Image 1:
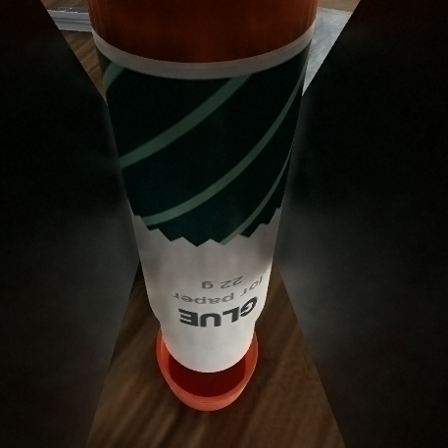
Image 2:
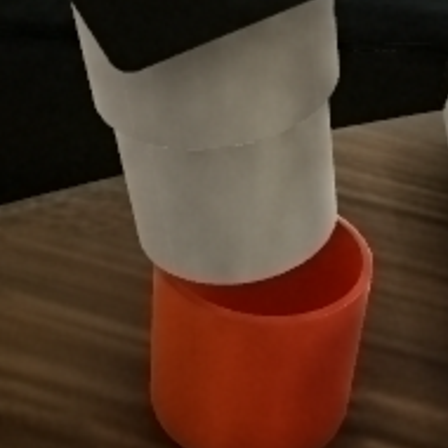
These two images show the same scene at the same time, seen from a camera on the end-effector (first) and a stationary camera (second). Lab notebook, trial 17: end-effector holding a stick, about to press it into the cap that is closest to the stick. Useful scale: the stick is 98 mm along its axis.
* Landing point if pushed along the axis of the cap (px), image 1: [207, 329]
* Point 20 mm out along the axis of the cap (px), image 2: [280, 109]

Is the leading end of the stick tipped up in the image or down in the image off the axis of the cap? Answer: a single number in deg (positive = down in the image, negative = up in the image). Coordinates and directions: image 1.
11.3

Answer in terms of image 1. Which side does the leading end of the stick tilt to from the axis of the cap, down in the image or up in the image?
Down

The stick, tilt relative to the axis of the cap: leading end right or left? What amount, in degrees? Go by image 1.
Right, 0.2 degrees

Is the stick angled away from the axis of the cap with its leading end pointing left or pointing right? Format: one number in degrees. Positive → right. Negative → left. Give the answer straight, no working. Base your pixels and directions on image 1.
0.2
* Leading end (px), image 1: [207, 324]
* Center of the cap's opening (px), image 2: [264, 252]
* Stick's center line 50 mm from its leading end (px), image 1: [205, 189]
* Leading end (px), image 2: [237, 218]
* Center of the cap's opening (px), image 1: [206, 344]

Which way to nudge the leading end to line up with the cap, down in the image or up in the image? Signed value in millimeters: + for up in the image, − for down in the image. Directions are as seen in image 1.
-4

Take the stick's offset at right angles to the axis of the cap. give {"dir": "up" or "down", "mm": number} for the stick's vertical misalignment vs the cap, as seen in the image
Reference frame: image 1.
{"dir": "up", "mm": 4}
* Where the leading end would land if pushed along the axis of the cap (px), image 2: [234, 253]
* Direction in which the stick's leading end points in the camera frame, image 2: [0.06, 0.76, 0.65]
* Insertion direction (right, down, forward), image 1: [0.04, 0.59, 0.81]
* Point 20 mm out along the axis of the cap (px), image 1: [206, 324]
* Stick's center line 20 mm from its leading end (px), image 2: [215, 72]

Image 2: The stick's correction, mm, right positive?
4 mm

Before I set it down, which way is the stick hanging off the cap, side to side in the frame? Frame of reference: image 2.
Left
